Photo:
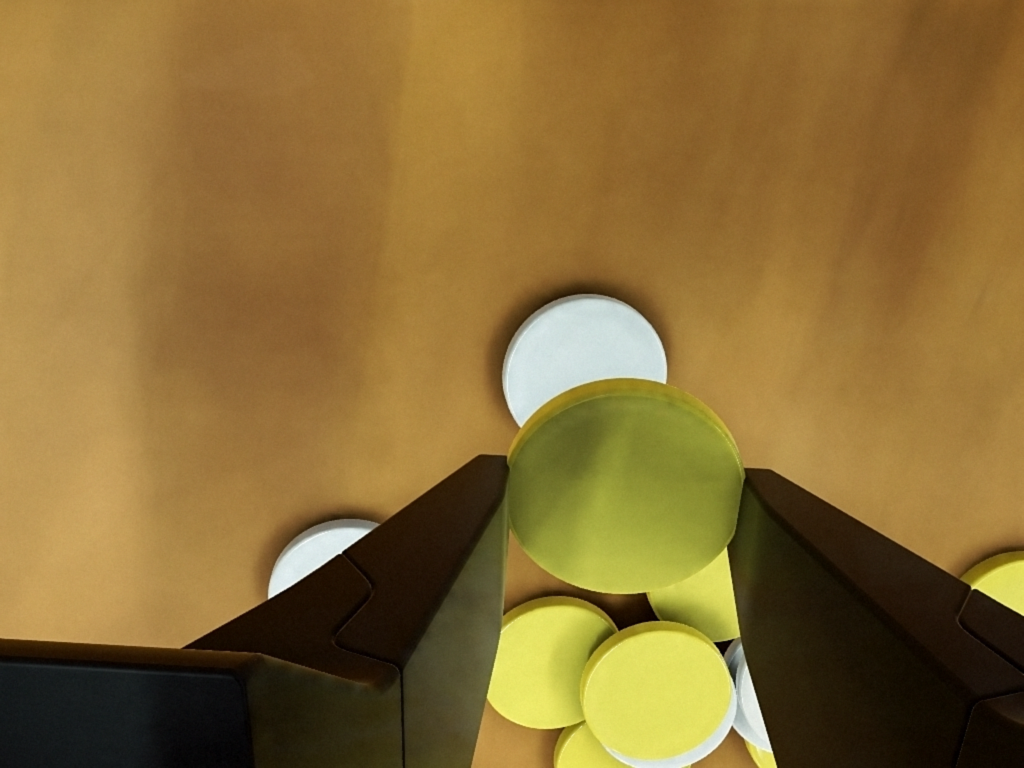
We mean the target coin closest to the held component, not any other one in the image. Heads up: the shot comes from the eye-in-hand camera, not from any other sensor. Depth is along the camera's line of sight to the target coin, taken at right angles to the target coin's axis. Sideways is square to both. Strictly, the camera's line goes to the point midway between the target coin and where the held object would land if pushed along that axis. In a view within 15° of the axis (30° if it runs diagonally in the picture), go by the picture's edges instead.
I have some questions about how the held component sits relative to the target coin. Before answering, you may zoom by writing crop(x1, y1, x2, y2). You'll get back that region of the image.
crop(270, 190, 840, 760)
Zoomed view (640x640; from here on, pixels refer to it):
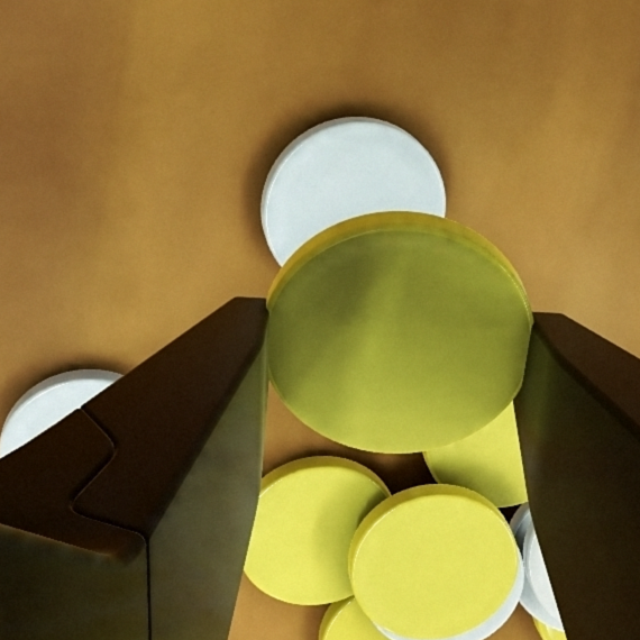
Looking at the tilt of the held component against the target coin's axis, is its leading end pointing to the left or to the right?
Right
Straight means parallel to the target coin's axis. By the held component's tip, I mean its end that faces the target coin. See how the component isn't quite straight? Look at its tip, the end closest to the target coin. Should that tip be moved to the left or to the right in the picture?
Left
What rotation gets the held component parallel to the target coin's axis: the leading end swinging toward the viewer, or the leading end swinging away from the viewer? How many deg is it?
1° away
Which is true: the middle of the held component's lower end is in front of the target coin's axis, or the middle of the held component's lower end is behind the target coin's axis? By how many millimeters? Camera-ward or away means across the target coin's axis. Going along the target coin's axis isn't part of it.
5 mm in front
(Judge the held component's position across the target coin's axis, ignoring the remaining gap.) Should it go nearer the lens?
No
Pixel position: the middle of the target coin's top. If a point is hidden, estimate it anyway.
(355, 212)
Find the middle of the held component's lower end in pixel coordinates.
(394, 328)
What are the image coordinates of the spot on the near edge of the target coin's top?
(310, 135)
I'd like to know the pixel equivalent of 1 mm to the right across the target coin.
6.6
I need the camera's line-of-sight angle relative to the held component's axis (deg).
33
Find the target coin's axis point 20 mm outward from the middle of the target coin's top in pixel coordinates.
(386, 261)
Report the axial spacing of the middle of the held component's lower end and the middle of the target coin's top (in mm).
46
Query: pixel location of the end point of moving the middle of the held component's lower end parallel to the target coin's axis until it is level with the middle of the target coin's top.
(322, 197)
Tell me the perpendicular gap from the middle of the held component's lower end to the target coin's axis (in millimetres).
6
